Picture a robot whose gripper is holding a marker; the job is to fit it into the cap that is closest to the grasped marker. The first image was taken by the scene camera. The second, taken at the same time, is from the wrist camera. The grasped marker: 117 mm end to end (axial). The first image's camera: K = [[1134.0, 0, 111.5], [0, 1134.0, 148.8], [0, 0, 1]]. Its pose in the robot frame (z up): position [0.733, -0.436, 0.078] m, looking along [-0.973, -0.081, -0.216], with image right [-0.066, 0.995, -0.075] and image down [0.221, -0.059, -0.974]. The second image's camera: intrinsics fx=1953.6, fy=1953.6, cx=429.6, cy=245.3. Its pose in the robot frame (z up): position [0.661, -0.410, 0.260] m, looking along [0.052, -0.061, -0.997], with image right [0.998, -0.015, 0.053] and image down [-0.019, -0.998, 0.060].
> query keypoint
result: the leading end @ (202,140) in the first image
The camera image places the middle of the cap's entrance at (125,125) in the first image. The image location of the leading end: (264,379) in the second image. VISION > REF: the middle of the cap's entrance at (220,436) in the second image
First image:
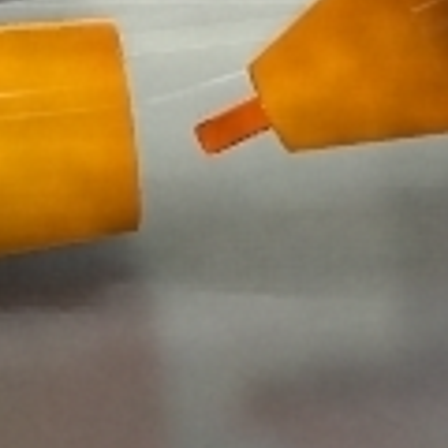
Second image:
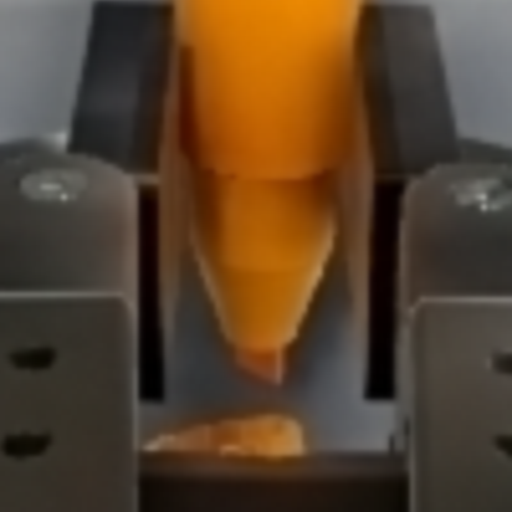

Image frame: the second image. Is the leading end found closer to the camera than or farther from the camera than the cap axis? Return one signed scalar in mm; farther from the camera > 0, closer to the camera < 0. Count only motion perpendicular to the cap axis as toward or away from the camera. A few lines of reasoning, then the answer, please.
The second image: leading end at (264,379), cap at (220,436)
The first image: leading end at (202,140), cap at (125,125)
Let g be the gap along the axis, d the offset away from the second image's camera, and s the offset to the right in the second image
s ≈ 5.4 mm
In the second image it looks 4.9 mm out along the axis: 0.98 g + 0.18 d = 4.9
In the first image it looks 1.8 mm across the axis (down is positive): 0.96 d + 0.26 s = 1.8
Solving: g = 4.9 mm, d = 0.4 mm
Answer: +0.4

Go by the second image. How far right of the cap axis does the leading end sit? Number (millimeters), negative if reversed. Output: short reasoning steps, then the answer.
Leading end at (264,379), cap at (220,436)
Gap along the axis ≈ 4.9 mm
Pushed straight in, it lands at (272,425)
Its miss has a component of 52.8 px right
Scale that way ≈ 9.82 px/mm
Offset = 52.8 / 9.82 = 5.4 mm
Answer: +5.4

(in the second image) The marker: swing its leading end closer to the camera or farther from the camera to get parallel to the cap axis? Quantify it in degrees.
22° closer

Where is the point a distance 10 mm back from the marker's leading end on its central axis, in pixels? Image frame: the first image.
(333,78)

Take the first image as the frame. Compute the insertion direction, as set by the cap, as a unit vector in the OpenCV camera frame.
[-0.99, 0.12, -0.06]

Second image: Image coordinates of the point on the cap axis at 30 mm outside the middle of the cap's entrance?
(169,146)

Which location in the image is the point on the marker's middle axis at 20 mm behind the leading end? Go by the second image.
(269,202)

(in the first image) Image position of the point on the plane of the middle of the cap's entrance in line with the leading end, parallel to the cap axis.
(133,149)
